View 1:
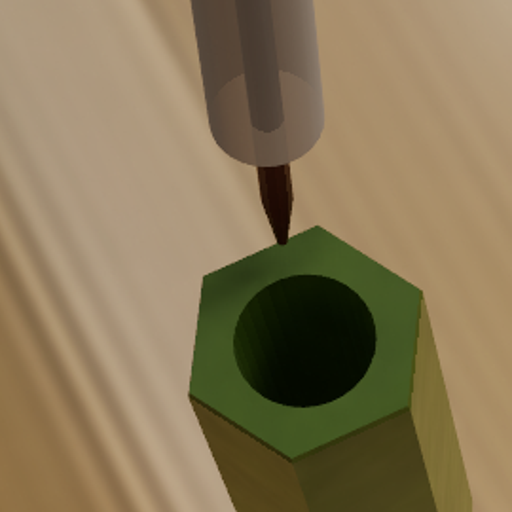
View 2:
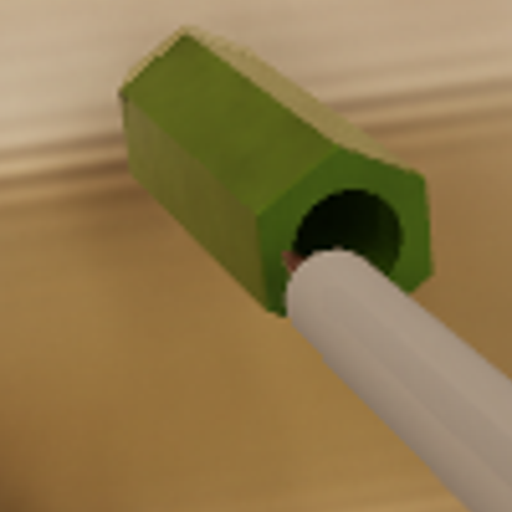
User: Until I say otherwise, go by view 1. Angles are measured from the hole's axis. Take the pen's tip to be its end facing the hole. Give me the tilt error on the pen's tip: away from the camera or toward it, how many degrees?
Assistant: Toward the camera, 6°
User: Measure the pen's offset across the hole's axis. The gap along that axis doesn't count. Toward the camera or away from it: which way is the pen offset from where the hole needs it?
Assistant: Away
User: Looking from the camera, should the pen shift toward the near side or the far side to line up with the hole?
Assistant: Near side
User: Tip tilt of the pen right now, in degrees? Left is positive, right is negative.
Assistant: +6°
